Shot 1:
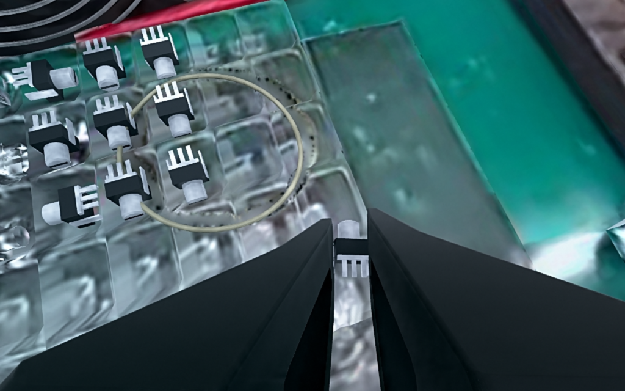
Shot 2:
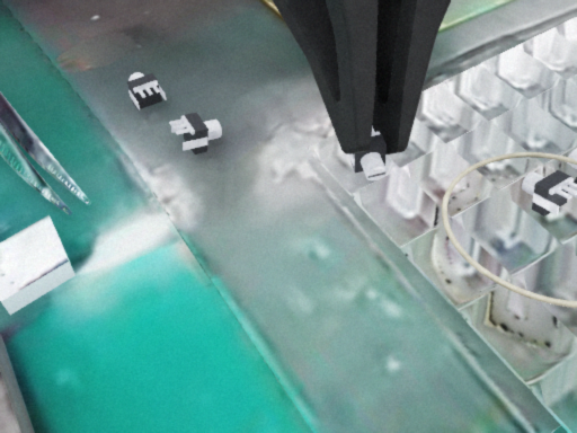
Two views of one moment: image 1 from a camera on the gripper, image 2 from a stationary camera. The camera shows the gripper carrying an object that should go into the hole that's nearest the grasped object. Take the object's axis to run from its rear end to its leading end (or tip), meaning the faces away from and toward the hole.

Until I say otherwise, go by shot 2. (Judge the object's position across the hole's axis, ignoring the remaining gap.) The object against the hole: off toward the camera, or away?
toward the camera
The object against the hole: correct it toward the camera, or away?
away
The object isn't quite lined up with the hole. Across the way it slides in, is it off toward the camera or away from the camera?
toward
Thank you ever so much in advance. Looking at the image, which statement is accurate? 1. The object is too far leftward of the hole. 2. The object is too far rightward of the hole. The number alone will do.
2
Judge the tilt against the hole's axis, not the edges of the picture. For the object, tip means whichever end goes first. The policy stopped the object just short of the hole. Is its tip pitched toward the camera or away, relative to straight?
Its tip is pitched away from the camera.
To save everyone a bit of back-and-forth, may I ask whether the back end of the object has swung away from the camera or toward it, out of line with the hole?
Toward
